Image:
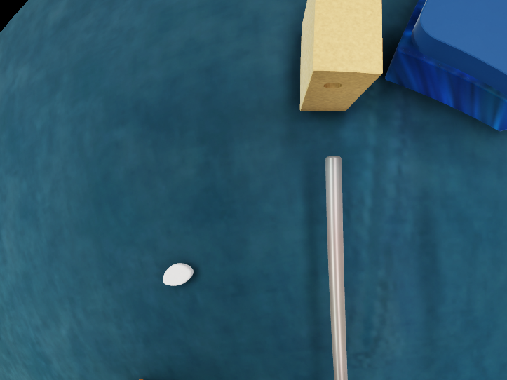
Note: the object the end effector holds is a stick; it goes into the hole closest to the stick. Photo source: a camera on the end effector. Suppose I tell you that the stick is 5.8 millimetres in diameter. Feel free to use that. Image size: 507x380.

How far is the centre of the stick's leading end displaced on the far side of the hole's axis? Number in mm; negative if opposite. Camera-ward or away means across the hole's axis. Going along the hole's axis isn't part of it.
2
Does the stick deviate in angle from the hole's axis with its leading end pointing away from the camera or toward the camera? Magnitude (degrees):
away, 6.5 degrees
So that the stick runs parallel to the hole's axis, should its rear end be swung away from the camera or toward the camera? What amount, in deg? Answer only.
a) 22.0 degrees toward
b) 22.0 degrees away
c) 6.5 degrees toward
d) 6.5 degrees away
d
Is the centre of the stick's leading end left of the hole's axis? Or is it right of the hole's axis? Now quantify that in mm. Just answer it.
0 mm
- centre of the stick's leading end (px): x=333, y=157
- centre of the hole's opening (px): x=332, y=85
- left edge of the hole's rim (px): x=323, y=85
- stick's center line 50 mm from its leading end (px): x=337, y=291
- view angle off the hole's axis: 71.7 degrees
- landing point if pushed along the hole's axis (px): x=333, y=86
